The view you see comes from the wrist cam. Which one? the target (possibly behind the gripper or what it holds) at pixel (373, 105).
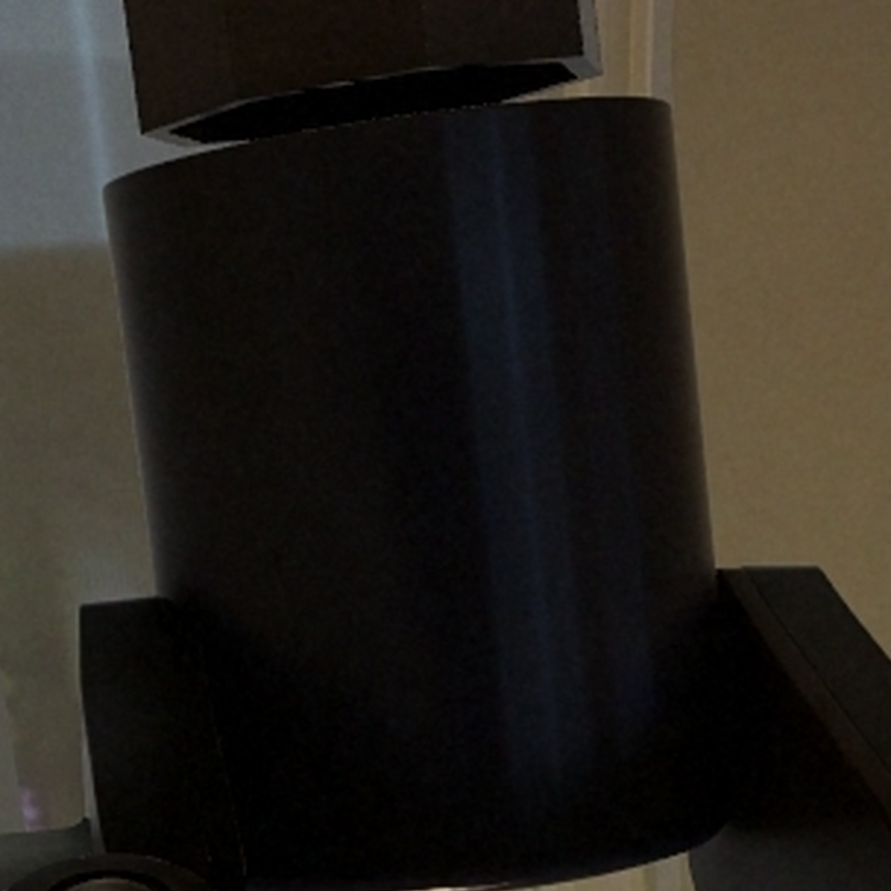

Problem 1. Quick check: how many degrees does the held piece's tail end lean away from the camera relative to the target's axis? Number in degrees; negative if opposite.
0
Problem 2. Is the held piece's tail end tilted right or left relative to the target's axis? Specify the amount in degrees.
0 degrees
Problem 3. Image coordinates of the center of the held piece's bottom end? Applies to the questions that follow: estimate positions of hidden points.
(381, 149)
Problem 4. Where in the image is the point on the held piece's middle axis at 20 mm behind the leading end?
(419, 475)
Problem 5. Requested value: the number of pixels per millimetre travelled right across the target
16.4
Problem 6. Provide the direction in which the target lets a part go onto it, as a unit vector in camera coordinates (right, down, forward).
[-0.14, -0.98, -0.11]
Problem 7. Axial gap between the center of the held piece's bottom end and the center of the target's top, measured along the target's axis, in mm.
2.9 mm
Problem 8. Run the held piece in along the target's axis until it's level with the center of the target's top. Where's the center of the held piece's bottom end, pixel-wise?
(375, 101)
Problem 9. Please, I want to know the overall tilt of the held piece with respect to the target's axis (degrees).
0
